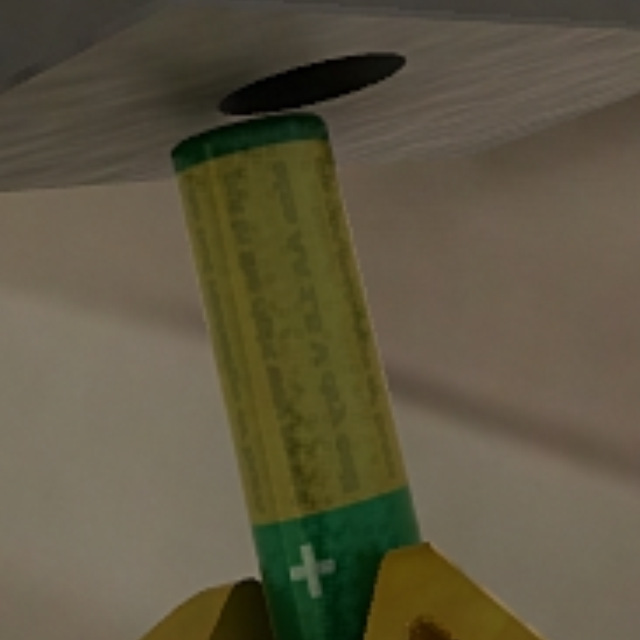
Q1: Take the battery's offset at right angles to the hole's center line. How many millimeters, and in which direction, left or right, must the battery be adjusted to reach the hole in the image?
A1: 6 mm, right
